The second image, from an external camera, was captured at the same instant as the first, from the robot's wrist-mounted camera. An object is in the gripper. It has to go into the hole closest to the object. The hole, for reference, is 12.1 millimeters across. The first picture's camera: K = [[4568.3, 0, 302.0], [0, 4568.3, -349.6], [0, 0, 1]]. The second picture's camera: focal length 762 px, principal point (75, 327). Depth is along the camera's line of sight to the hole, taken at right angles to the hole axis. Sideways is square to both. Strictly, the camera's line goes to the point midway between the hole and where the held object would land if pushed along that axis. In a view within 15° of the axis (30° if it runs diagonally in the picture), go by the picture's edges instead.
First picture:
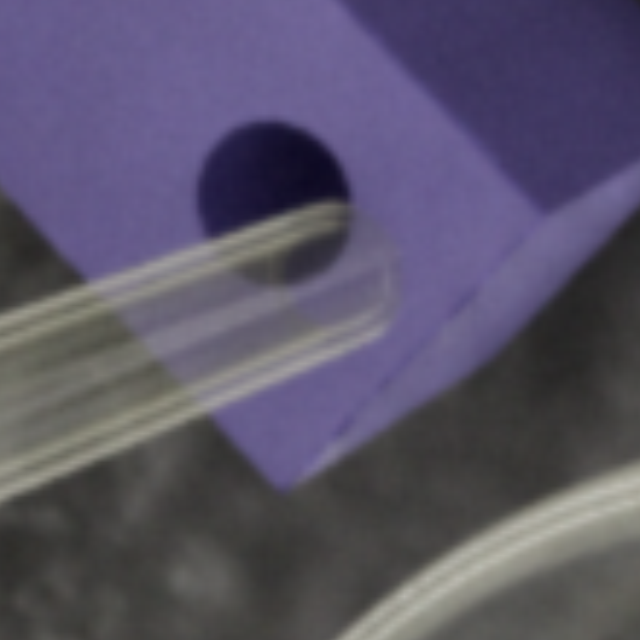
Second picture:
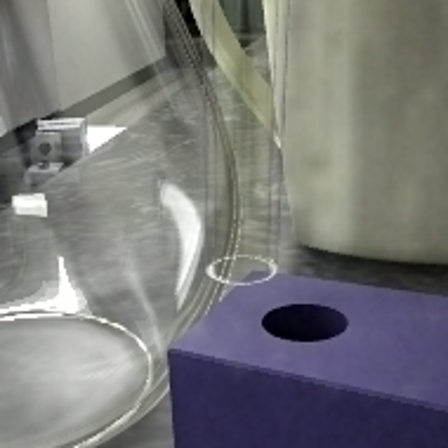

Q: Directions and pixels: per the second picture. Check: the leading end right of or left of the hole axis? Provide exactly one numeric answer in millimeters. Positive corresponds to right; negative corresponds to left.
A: -8.8
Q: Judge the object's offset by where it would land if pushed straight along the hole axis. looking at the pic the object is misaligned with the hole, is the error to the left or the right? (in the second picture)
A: to the left
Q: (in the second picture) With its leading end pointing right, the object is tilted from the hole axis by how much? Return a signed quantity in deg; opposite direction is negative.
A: -2
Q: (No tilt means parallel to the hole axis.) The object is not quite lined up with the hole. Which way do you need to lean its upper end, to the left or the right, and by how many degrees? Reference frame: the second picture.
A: To the left, 2°
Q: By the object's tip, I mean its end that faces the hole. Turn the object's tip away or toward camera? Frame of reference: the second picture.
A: toward
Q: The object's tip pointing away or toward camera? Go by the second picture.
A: away
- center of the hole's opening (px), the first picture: (274, 204)
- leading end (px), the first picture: (336, 274)
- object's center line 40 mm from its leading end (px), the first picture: (77, 376)
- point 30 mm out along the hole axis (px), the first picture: (93, 295)
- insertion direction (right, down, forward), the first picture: [0.39, -0.09, 0.92]
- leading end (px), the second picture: (241, 269)
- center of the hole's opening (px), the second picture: (304, 322)
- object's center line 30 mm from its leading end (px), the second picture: (244, 50)
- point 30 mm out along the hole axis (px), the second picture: (308, 113)
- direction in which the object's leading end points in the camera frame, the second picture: [0.10, 0.86, 0.50]
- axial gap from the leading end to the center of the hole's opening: 8.7 mm
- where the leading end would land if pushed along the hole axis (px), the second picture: (242, 324)
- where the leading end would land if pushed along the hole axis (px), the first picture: (383, 248)
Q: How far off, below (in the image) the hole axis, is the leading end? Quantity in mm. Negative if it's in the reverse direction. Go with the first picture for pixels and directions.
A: 6.4
